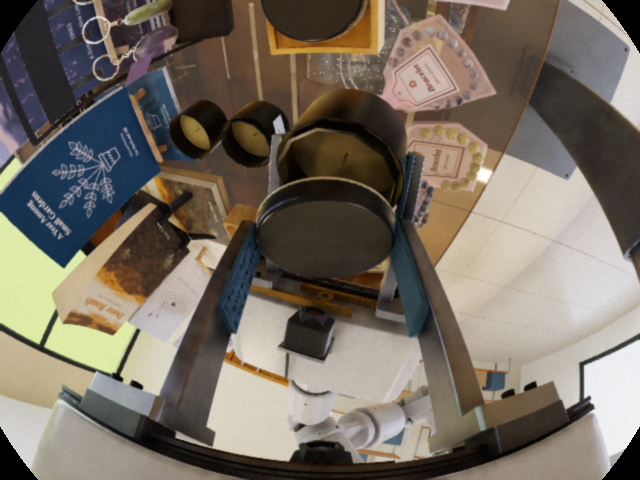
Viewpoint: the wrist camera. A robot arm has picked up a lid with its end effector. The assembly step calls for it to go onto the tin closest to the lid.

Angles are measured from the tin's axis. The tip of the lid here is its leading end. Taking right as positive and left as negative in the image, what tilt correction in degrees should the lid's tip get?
15°
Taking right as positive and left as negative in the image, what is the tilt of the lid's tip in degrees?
-15°
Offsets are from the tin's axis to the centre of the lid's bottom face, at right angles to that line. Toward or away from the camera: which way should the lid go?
Toward the camera
